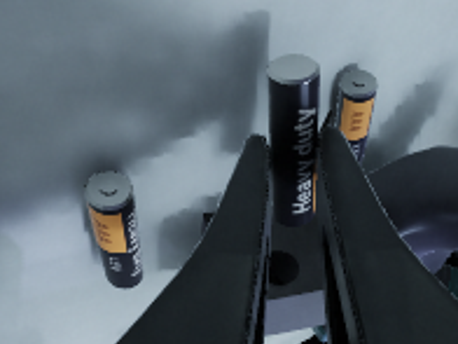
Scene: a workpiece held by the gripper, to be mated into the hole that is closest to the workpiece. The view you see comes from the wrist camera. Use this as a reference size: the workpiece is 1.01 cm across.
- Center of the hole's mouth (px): (278, 267)
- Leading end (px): (293, 215)
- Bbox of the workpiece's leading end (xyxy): [272, 200, 313, 230]
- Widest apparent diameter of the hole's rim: 41 px
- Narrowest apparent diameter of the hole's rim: 34 px
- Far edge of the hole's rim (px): (284, 251)
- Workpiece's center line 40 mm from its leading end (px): (293, 84)
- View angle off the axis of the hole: 27.6 degrees
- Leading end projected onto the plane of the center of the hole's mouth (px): (280, 251)
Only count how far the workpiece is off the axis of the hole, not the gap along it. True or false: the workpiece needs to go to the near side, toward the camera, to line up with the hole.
True
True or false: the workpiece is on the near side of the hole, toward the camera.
False
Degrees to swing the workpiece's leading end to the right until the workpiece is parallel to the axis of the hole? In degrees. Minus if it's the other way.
-11.2
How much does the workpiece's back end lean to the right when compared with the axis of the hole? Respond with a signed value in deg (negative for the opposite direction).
-11.2
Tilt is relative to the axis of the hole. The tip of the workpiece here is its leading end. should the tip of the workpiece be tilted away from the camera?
yes
